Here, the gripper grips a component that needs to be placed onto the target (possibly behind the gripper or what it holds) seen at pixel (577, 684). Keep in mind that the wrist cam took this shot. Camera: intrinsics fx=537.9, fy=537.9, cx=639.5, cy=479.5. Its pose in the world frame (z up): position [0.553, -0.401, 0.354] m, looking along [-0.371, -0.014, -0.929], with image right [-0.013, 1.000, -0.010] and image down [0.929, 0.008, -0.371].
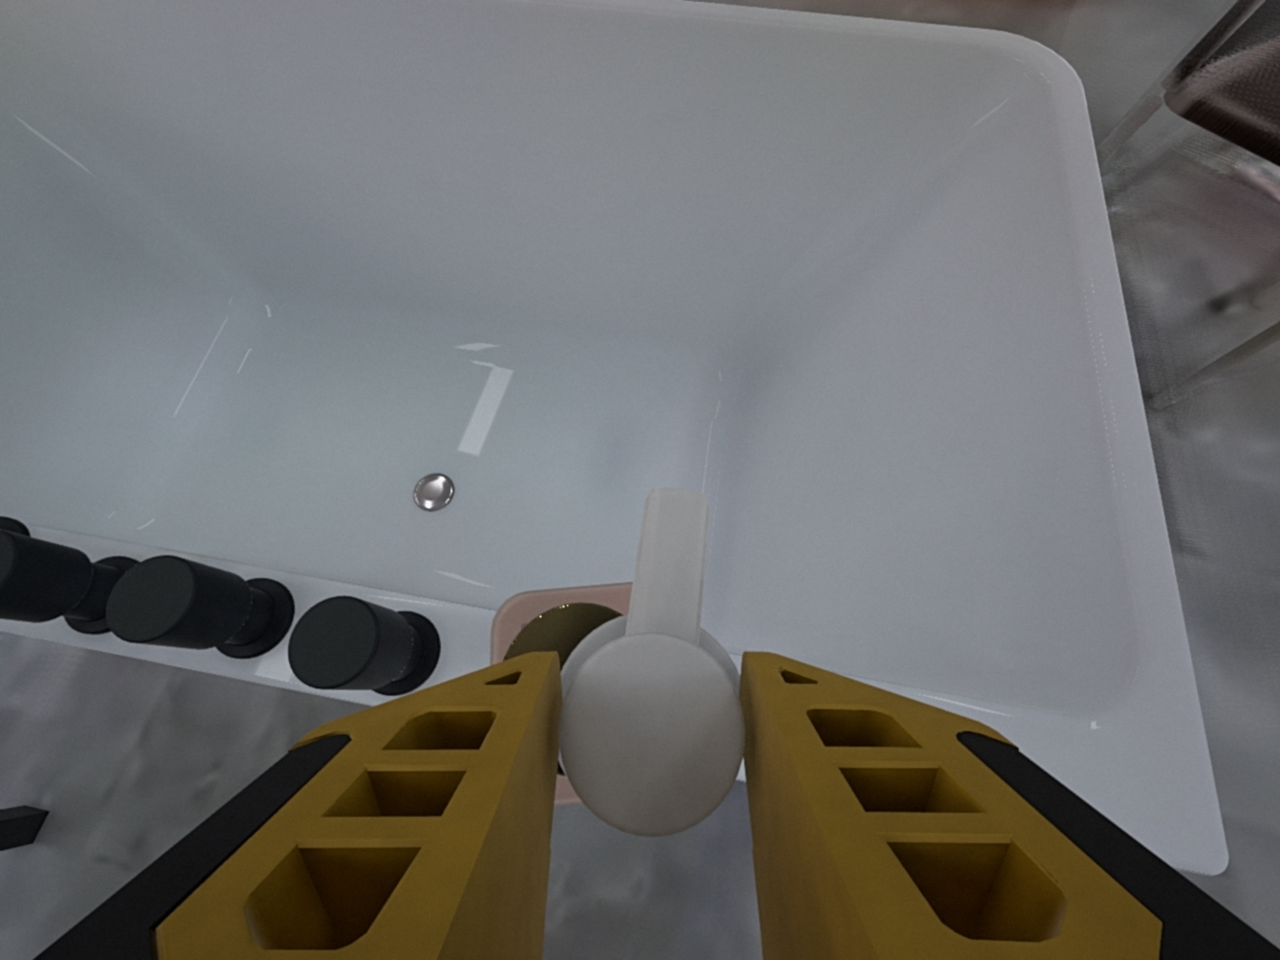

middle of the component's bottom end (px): [649, 712]
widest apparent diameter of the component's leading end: 214 px
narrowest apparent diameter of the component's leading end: 195 px
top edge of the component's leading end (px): [649, 612]
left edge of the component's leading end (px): [551, 712]
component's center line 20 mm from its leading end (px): [650, 719]
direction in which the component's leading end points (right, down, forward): [0.01, 0.34, 0.94]
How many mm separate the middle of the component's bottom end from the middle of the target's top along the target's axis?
Can't tell exactly from nearly end-on: roughly 14 to 29 mm. A side view would settle it.
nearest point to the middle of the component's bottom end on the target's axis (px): [567, 683]
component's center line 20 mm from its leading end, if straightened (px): [650, 715]
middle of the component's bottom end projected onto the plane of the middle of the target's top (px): [649, 710]
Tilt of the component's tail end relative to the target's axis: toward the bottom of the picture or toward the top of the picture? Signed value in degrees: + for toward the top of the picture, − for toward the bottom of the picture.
-1.7
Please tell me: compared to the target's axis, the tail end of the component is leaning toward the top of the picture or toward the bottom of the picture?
down
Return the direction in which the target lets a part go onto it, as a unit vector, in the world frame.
[0.00, 0.00, -1.00]
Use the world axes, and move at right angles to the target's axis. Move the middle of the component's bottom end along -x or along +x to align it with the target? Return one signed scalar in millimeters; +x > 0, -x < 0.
-5.7
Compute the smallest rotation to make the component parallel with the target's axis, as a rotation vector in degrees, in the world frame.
[0, -2, 0]
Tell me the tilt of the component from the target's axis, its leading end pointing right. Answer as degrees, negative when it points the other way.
0.0
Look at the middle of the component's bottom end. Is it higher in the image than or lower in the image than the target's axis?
lower
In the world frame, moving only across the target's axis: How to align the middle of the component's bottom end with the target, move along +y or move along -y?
-y
